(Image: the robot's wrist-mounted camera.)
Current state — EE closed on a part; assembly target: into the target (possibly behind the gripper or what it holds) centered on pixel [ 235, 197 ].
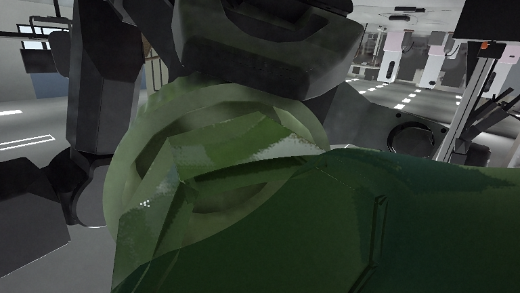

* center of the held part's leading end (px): [236, 209]
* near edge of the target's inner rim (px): [196, 106]
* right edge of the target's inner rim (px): [320, 157]
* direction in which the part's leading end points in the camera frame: [-0.42, -0.36, 0.83]
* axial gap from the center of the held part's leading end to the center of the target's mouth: 2.8 mm
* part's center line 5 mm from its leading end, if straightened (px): [247, 237]
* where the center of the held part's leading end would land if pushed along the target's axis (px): [231, 197]
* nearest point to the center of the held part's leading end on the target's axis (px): [240, 209]

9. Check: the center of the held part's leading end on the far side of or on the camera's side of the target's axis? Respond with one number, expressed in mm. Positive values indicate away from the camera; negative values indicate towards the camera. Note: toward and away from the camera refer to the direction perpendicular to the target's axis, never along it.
-0.1

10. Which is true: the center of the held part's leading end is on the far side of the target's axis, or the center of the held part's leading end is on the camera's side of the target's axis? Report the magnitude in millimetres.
camera's side, 0.1 mm

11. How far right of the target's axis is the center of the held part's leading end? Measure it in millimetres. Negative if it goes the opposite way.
-0.5

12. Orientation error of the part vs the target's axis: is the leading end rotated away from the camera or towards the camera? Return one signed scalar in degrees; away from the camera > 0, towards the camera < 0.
0

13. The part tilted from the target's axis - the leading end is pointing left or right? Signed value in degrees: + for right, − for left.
-5
